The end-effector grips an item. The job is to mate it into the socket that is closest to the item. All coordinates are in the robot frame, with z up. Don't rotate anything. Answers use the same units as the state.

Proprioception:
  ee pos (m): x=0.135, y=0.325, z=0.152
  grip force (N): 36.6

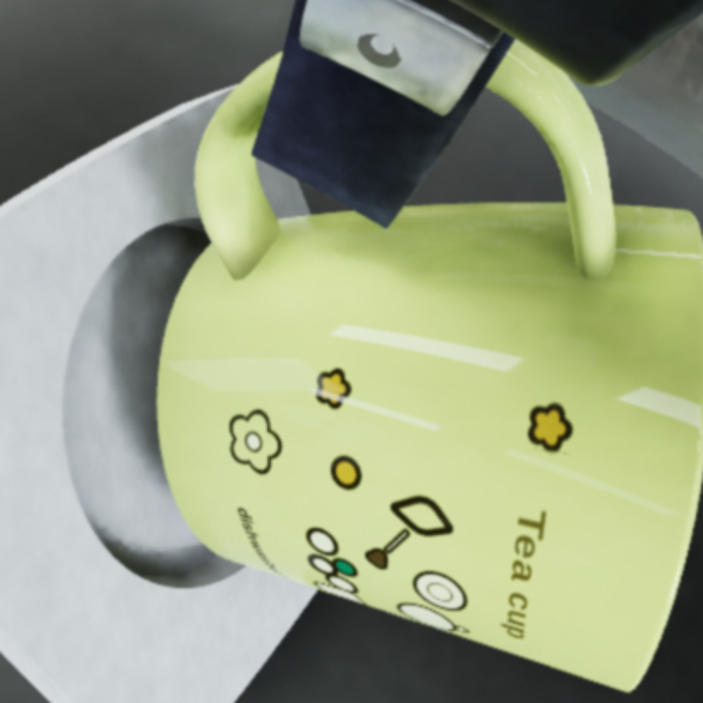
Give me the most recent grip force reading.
36.6 N

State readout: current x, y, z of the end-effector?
x=0.135, y=0.325, z=0.152
